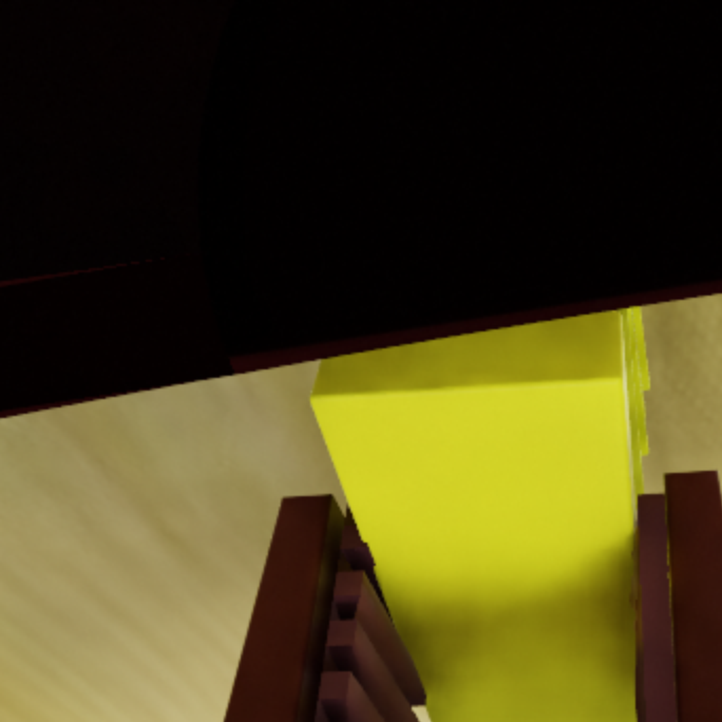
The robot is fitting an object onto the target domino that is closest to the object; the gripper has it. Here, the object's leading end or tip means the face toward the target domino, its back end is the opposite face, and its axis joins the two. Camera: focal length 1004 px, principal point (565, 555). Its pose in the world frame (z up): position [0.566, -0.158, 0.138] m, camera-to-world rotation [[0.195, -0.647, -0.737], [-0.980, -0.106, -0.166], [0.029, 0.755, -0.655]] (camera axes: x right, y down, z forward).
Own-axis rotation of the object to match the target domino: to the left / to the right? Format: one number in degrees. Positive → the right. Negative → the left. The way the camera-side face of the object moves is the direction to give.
-1
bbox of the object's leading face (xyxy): [328, 308, 648, 694]
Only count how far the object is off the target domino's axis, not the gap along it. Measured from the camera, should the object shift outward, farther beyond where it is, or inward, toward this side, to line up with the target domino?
Outward
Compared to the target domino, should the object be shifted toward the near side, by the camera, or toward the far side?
Toward the far side, 2.7 mm.
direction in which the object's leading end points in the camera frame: [0.03, -0.75, 0.66]
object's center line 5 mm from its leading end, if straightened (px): (518, 588)
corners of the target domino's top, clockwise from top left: (380, 180), (615, 149), (648, 510), (478, 528)
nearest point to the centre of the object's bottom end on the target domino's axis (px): (538, 562)
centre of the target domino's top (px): (535, 371)
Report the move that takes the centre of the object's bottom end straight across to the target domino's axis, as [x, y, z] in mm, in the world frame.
[-2.4, -2.1, 0.0]
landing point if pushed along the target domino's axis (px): (518, 350)
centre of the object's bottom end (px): (518, 542)
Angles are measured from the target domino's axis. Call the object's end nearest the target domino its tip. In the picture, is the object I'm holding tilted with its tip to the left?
No
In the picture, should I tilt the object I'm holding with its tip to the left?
Yes
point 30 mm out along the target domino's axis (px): (538, 599)
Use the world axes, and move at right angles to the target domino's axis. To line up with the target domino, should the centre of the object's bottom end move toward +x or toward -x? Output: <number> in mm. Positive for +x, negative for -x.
-2.4
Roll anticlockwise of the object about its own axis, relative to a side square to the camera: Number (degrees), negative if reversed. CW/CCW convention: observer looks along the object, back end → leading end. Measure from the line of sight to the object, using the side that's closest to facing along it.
11
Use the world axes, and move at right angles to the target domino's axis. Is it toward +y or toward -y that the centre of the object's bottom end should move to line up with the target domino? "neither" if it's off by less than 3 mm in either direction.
neither
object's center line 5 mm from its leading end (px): (514, 587)
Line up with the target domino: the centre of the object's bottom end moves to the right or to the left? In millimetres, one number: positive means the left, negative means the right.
-1.7
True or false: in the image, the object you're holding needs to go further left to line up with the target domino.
False
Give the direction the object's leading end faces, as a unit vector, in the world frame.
[0.00, -0.06, -1.00]
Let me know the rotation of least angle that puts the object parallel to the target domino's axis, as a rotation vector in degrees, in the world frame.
[3, 0, 0]
